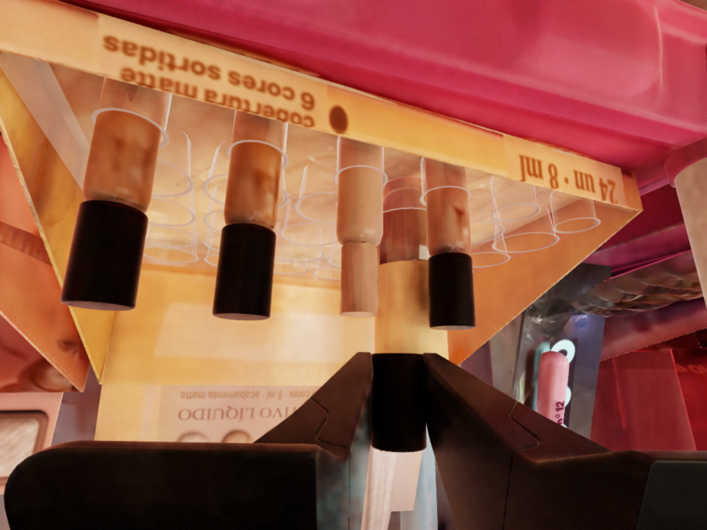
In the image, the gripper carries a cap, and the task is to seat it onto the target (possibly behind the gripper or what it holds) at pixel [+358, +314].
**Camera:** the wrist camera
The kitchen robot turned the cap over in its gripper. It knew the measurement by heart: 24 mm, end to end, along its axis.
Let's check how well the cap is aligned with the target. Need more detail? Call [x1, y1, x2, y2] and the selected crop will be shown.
[280, 270, 510, 500]
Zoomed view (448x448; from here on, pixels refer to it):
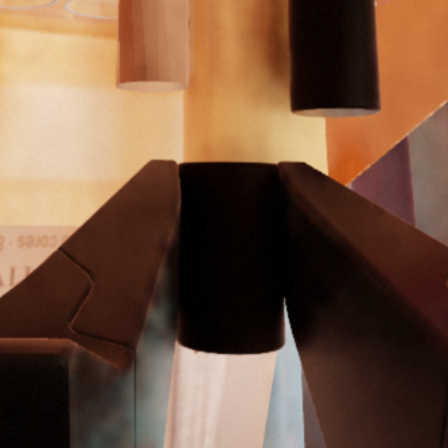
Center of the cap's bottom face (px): [227, 163]
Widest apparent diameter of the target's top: 73 px
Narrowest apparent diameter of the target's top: 11 px
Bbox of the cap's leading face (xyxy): [176, 161, 279, 165]
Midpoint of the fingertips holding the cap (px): [218, 196]
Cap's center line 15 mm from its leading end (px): [229, 274]
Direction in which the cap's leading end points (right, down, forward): [0.01, -0.96, 0.27]
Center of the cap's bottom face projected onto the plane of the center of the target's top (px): [226, 86]
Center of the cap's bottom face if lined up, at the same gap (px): [151, 162]
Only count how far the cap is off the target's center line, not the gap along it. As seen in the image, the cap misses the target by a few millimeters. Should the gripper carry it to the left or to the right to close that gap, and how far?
To the left, 11.0 mm
